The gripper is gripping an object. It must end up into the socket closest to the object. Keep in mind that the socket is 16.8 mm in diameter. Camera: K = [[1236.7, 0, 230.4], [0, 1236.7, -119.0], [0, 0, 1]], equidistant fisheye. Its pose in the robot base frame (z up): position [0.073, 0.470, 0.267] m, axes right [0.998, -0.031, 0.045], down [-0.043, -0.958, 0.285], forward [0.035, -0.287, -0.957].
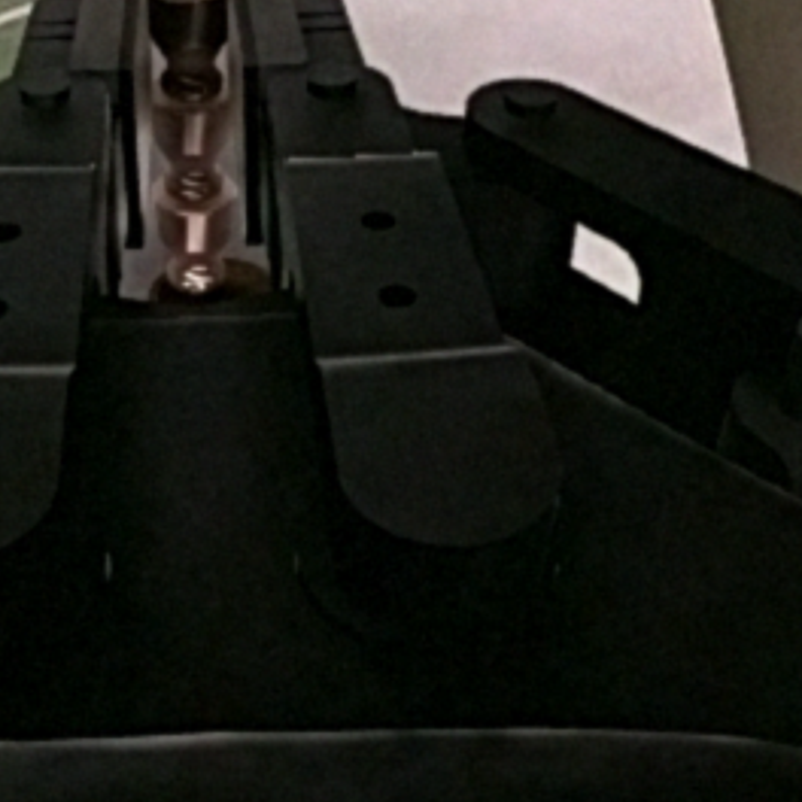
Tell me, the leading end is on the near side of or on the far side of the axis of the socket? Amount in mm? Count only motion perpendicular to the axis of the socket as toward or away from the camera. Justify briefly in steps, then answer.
Leading end at [197, 278], socket at [214, 294]
Gap along the axis ≈ 5.5 mm
Pushed straight in, it lands at [198, 308]
Its miss has a component of 13.4 px to the near side
Scale that way ≈ 3.9 px/mm
Offset = 13.4 / 3.9 = 3.4 mm
Answer: Near side, 3.4 mm

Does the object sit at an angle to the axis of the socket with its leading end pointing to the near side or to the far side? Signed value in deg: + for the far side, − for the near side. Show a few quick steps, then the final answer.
Leading end at [197, 278]
30 mm back along its center line: [190, 101]
If it were straight, that would be at [187, 95]
The difference has a component of 5.8 px to the near side
At about 3.34 px/mm, that's 5.8 / 3.34 = 1.7 mm
Its rear end leans asin(1.7 / 30) = 3° that way, so its leading end points to the far side
Answer: +3

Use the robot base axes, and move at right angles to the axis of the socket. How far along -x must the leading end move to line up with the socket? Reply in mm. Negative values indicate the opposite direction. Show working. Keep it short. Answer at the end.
Move right ≈ 2.5 mm, along [1.00, 0.00, 0.00]
Move to the far side ≈ 3.4 mm, along [0.00, 0.00, -1.00]
x: 2.5 × 1.0 + 3.4 × 0.0 = 2.5 mm
Answer: -2.5

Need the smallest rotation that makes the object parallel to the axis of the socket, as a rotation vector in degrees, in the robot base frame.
[-3, 0, 1]

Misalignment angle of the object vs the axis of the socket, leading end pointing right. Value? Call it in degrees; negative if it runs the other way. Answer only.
-1

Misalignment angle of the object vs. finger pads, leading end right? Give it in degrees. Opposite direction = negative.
0

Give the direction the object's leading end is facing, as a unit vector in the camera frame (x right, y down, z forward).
[0.02, 0.94, 0.34]

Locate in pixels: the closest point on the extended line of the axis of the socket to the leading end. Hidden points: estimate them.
[213, 264]
